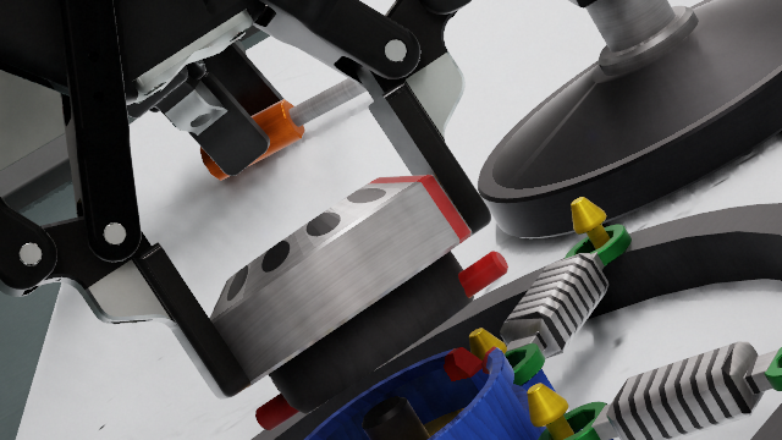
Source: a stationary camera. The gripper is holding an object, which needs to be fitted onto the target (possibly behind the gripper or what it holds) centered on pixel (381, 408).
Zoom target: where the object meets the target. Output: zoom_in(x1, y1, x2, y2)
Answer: zoom_in(130, 40, 530, 440)
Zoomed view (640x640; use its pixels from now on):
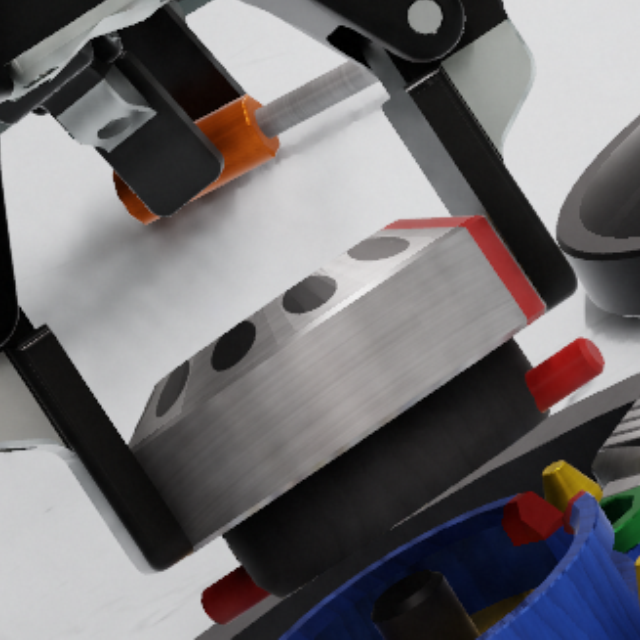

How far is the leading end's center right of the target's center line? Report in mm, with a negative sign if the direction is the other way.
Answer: 7.8

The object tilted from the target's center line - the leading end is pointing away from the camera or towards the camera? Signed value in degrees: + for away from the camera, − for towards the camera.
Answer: -15

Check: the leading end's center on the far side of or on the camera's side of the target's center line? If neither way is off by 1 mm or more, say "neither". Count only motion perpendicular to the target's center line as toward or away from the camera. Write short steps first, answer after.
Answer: Leading end at (415, 506), target at (402, 590)
Gap along the axis ≈ 8.4 mm
Pushed straight on, it lands at (445, 555)
Its miss has a component of 6.4 px away from the camera
Scale that way ≈ 2.05 px/mm
Offset = 6.4 / 2.05 = 3.1 mm
So: Far side
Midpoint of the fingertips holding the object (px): (384, 464)
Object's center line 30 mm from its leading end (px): (297, 331)
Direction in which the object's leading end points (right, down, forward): [0.56, 0.83, -0.01]
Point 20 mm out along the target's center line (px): (330, 474)
